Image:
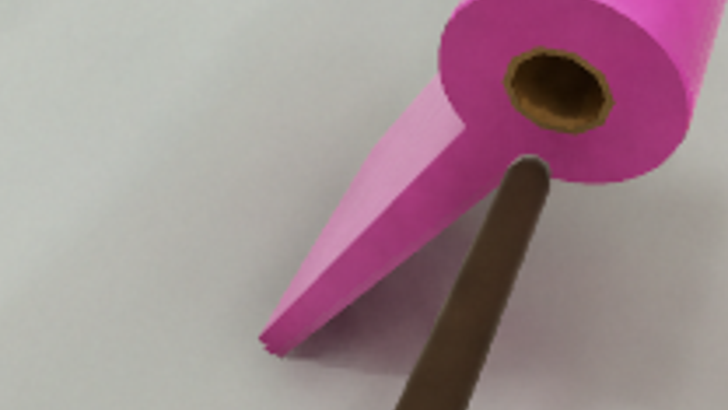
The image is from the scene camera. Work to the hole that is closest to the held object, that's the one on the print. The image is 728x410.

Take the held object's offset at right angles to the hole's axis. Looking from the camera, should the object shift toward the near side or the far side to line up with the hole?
Near side
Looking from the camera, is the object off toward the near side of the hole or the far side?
Far side
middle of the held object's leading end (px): x=533, y=167
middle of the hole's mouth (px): x=557, y=92
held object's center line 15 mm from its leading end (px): x=475, y=305
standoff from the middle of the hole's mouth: 2.5 mm
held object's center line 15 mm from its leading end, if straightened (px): x=472, y=306
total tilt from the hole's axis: 1°
